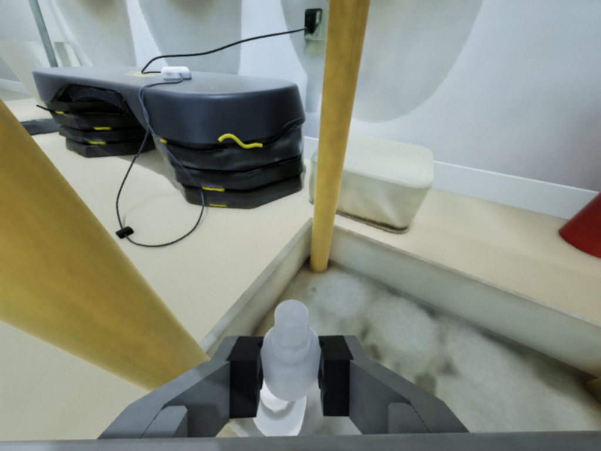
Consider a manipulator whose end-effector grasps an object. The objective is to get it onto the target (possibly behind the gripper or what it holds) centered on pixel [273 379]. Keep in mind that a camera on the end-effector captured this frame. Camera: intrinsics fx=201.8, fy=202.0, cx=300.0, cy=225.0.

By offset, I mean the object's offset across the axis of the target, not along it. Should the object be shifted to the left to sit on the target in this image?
Yes
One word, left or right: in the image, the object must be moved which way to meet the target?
left
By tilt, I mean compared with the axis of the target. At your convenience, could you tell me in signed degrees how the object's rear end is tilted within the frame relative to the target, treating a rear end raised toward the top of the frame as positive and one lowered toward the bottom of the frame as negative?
+11.2°
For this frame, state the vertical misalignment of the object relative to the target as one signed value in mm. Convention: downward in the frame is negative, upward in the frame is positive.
-2.7 mm
